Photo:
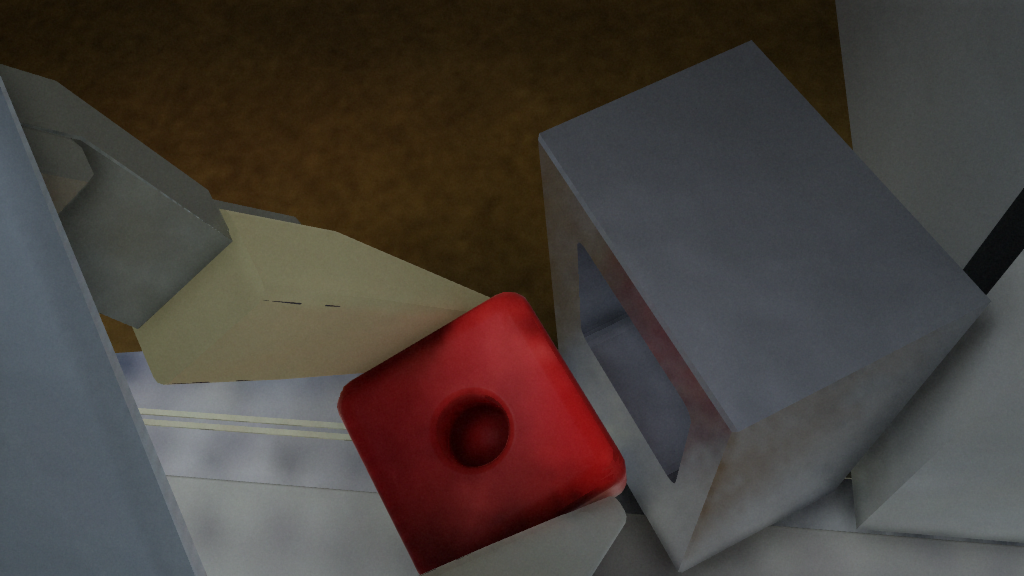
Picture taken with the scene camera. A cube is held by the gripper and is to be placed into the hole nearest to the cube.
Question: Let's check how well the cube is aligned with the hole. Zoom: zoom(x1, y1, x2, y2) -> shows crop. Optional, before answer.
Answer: zoom(270, 76, 770, 576)
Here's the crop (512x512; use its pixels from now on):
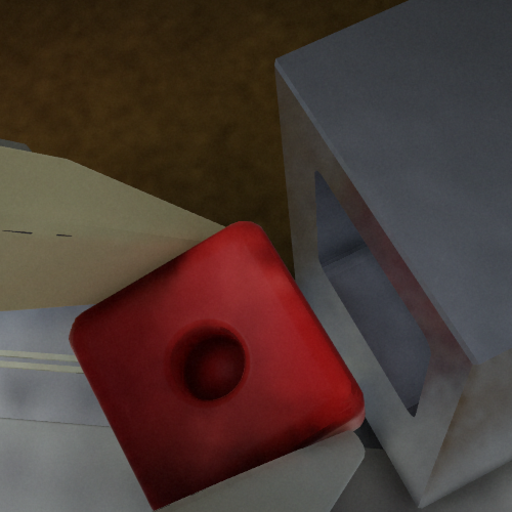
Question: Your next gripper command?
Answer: Tilt the cube's rear end 5° toward the top of the picture and 7° toward the viewer, pivoting on its leading end. Turn it 10° anticlockwise, as seen from its rear end. Then slide it straight in.
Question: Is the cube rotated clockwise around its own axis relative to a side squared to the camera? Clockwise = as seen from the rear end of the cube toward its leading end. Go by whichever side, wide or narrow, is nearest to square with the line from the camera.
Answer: No
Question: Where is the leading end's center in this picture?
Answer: (315, 322)
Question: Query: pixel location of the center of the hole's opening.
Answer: (366, 298)
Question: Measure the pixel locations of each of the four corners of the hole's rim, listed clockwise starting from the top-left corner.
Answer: (314, 163), (432, 347), (413, 421), (318, 262)
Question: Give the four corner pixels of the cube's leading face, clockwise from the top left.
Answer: (252, 209), (371, 403), (370, 419), (274, 262)
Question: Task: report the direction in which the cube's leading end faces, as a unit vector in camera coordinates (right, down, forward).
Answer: [0.86, -0.51, 0.04]
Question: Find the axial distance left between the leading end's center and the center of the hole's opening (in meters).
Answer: 0.010 m
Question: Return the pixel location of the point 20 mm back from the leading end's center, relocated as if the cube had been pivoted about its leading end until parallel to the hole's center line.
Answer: (206, 375)
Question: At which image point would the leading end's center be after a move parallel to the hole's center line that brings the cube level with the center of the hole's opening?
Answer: (366, 297)
